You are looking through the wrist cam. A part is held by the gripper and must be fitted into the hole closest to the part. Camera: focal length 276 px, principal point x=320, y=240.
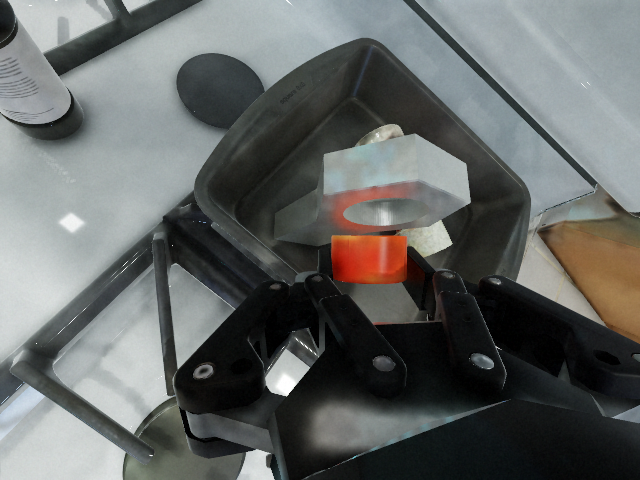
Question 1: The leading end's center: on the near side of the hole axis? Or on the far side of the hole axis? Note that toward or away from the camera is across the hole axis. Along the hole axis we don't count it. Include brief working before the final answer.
Leading end at x=368, y=235, hole at x=384, y=213
Gap along the axis ≈ 7.9 mm
Pushed straight in, it lands at x=368, y=222
Its miss has a component of 8.1 px to the far side
Scale that way ≈ 0.55 px/mm
Offset = 8.1 / 0.55 = 14.7 mm
Answer: far side
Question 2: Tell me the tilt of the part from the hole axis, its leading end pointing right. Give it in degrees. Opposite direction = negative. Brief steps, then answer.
Leading end at x=368, y=235
20 mm back along its center line: x=368, y=270
If it were straight, that would be at x=369, y=270
The difference has a component of 1.5 px left
At about 1.78 px/mm, that's 1.5 / 1.78 = 0.8 mm
Its back end leans asin(0.8 / 20) = 2° that way, so its leading end points right
Answer: 2
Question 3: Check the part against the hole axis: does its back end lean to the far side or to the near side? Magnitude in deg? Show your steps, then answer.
If it were straight, the part would be seen about 76° from end-on
It's seen about 90° from end-on
Its back end leans 90 - 76 = 14° to the far side, so its leading end points to the near side
Answer: far side, 14 degrees
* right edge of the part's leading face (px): x=407, y=235
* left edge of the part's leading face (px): x=332, y=235
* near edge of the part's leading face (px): x=366, y=235
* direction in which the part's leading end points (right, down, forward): [0.01, -1.00, -0.02]
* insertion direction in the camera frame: [0.02, -0.97, 0.23]
